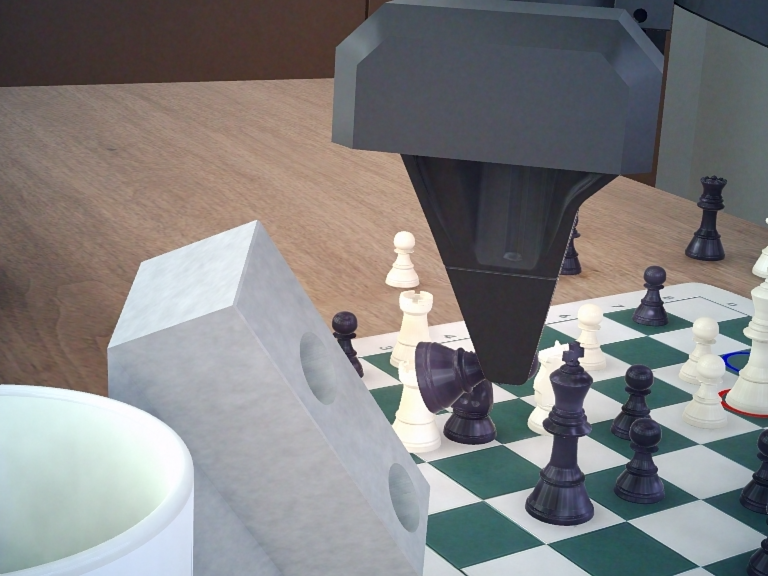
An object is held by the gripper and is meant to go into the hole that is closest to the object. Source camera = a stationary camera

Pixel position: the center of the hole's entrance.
(318, 368)
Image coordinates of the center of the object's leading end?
(426, 377)
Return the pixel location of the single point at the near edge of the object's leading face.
(416, 381)
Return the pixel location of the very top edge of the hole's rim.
(307, 331)
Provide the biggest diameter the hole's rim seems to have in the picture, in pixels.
76 px
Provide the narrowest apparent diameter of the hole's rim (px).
30 px
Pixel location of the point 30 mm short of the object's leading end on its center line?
(532, 356)
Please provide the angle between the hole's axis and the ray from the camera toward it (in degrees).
67°
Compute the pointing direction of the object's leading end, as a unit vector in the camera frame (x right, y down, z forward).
[-0.93, 0.21, 0.30]
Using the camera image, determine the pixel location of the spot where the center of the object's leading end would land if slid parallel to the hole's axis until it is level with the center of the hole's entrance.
(341, 403)
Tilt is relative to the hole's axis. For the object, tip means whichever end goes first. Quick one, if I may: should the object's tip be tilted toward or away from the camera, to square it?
Away
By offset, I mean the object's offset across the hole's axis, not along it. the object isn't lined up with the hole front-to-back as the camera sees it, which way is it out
back, away from the camera
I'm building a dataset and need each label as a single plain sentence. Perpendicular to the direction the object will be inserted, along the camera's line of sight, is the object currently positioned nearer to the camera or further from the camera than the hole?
It is positioned further from the camera.
